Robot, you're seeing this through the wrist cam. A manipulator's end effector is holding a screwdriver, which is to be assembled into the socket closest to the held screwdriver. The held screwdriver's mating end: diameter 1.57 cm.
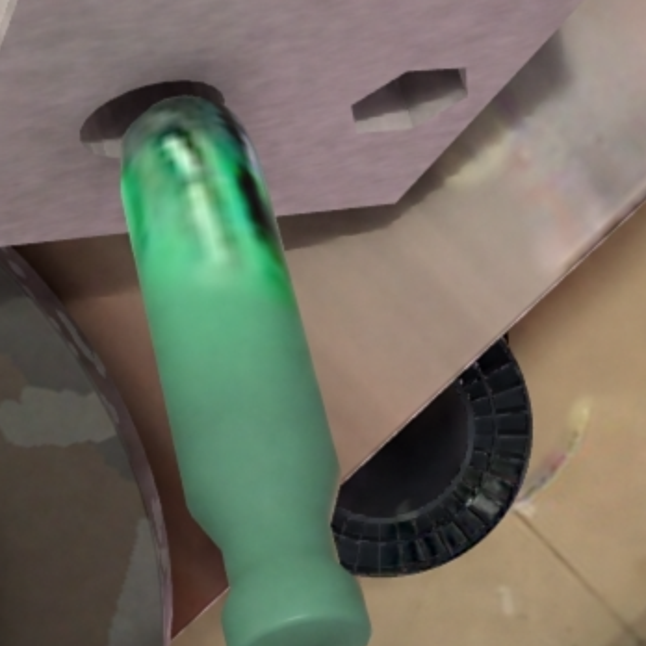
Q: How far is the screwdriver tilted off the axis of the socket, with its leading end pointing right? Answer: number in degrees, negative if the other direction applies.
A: 3

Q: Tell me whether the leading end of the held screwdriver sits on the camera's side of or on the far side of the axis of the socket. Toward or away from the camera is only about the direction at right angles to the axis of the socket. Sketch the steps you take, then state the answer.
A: Leading end at [180, 130], socket at [152, 120]
Gap along the axis ≈ 3.3 mm
Pushed straight in, it lands at [171, 102]
Its miss has a component of 11.6 px towards the camera
Scale that way ≈ 4.05 px/mm
Offset = 11.6 / 4.05 = 2.9 mm
Answer: Camera's side

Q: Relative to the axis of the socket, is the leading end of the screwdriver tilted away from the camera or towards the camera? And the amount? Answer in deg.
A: Away, 19°

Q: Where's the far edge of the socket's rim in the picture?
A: [162, 151]

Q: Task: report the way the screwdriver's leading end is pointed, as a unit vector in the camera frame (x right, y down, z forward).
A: [-0.23, -0.90, 0.38]

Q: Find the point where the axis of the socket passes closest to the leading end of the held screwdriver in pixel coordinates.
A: [161, 147]
